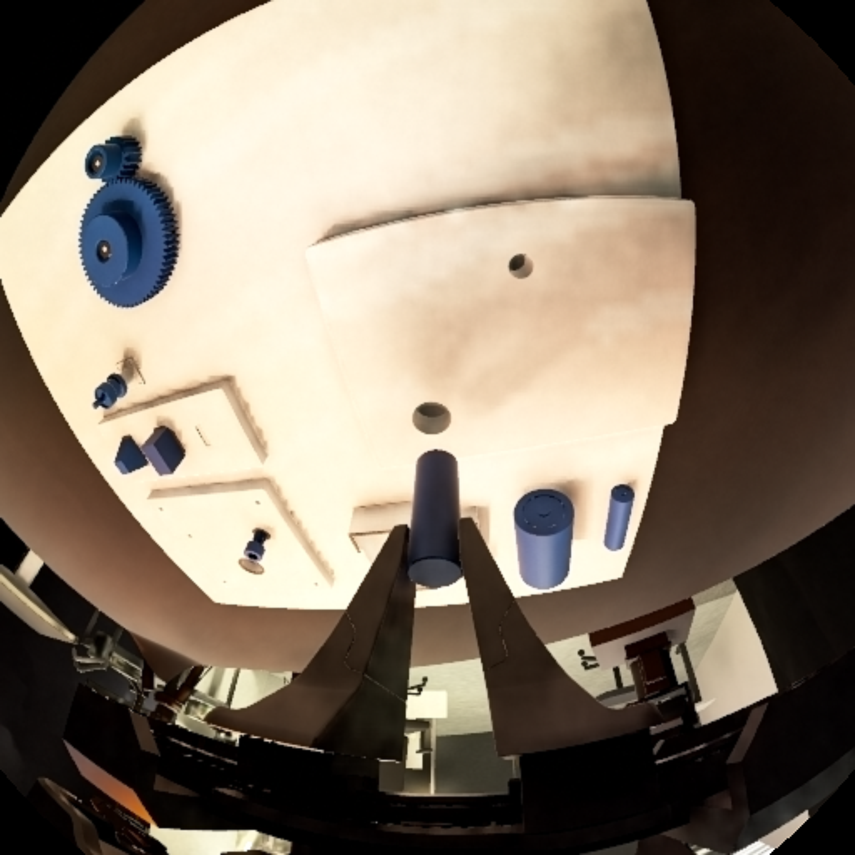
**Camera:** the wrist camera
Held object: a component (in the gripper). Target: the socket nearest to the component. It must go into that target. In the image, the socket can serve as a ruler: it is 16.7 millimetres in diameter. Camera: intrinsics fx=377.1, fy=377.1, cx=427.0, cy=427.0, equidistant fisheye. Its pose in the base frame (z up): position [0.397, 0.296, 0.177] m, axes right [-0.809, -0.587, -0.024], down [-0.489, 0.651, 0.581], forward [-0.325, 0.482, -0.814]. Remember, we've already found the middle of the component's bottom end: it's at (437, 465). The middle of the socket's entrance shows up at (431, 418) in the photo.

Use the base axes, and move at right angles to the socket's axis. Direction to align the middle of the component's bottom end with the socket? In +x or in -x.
+x
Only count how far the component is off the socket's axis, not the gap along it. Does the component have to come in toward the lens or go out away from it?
in
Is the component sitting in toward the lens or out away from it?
out
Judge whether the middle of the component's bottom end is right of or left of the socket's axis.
Right
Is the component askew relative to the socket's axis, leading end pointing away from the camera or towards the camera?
Away
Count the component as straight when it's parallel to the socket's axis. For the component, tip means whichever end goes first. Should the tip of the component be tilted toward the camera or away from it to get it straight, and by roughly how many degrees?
Toward the camera, 2°
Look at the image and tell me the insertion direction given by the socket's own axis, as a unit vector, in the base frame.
[0.00, 0.00, -1.00]
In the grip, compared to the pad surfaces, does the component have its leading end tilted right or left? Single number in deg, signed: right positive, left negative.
0
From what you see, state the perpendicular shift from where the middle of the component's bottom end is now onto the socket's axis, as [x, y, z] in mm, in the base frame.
[4.0, -1.4, 0.0]
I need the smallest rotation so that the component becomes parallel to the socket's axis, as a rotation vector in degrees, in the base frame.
[-1, -2, 0]
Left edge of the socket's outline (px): (412, 418)
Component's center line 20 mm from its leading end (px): (436, 502)
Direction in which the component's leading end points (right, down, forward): [0.03, -0.55, 0.83]
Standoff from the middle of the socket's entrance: 26.2 mm
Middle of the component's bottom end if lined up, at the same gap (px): (430, 458)
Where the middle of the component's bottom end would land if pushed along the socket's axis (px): (437, 425)
